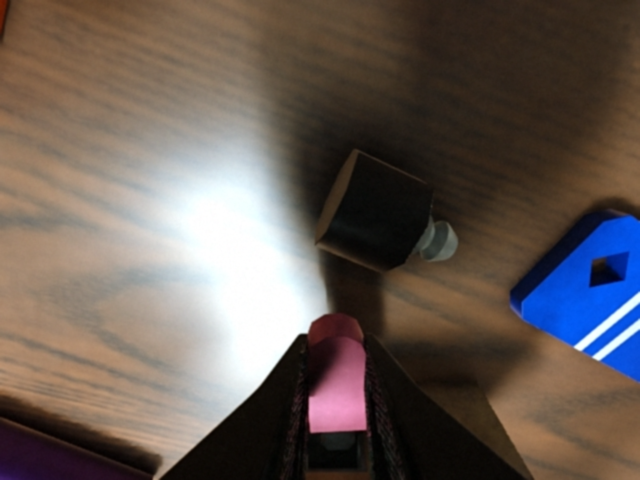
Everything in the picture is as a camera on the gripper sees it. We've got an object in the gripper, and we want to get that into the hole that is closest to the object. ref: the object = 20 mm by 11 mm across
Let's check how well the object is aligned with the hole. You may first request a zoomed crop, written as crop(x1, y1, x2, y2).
crop(180, 220, 440, 480)
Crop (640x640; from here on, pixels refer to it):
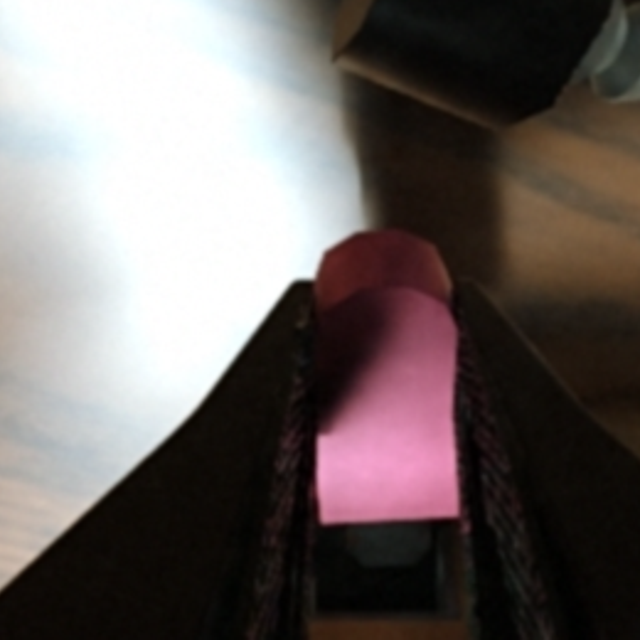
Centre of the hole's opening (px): (375, 567)
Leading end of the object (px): (389, 550)
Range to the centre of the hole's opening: 13.6 cm
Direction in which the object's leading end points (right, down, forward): [0.04, 0.92, 0.40]
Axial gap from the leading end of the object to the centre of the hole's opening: 1.0 mm
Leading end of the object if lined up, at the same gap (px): (375, 563)
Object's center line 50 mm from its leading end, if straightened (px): (387, 308)
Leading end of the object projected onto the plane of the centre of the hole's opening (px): (389, 554)
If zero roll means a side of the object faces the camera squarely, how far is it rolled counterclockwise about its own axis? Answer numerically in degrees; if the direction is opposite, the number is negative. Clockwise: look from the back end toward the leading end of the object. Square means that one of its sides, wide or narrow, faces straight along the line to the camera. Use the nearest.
3
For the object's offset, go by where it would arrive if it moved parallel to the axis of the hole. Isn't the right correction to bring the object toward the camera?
Yes
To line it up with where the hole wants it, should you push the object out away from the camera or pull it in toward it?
Pull in
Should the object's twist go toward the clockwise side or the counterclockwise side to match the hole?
clockwise
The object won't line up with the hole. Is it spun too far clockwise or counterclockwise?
It's spun 2° too far counterclockwise.
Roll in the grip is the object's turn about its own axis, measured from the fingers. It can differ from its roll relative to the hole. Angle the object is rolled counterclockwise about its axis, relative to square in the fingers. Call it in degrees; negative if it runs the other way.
3
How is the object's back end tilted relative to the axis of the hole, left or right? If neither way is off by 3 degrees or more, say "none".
none
